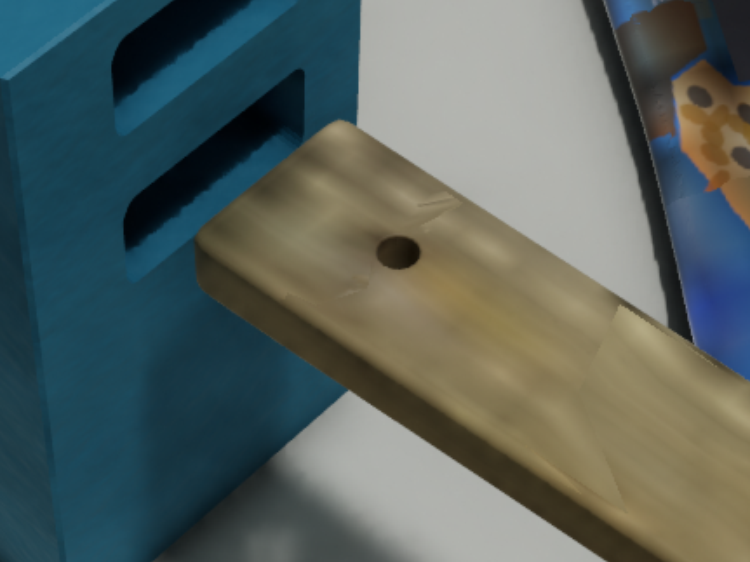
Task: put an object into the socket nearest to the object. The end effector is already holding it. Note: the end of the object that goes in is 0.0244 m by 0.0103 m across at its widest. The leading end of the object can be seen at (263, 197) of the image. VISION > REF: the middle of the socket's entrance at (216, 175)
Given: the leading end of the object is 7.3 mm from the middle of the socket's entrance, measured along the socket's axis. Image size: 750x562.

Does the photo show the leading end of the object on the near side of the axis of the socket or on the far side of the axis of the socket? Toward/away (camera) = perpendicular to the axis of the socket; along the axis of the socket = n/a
Near side

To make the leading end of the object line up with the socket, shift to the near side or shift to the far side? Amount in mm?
1.8 mm to the far side

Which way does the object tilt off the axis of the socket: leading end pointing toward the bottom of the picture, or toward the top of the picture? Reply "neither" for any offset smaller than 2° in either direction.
neither

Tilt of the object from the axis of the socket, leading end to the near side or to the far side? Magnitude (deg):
1.0° to the far side

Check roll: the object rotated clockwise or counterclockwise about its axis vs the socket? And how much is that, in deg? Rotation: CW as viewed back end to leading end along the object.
0.4° clockwise

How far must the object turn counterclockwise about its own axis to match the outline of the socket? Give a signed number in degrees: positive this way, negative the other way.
+0.4

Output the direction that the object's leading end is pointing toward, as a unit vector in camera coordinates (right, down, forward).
[-0.73, -0.52, 0.44]

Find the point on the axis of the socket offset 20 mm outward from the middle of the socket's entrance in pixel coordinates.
(346, 272)

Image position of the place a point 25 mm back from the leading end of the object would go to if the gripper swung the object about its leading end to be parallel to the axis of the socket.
(431, 322)

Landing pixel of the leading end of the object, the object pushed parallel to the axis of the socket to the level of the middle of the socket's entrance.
(216, 162)
